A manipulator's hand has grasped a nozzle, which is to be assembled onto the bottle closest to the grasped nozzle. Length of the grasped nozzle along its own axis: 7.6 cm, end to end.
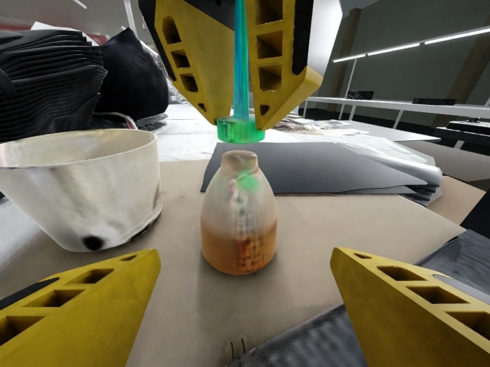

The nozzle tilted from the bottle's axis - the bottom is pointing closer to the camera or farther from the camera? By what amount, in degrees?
Farther, 1°
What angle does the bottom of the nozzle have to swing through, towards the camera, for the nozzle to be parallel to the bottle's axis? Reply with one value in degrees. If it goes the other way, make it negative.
1
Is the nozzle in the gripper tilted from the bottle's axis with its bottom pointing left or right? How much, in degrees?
Right, 1°
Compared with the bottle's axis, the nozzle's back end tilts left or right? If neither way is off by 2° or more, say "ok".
ok
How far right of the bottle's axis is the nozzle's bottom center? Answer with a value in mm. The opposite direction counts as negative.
1
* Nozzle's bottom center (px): (241, 137)
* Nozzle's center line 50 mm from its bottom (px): (240, 43)
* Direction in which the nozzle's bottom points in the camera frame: [0.00, 0.87, 0.49]
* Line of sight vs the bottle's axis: 71°
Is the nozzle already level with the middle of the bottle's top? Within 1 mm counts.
No
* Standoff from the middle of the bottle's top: 12 mm
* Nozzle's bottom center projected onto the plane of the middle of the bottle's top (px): (241, 154)
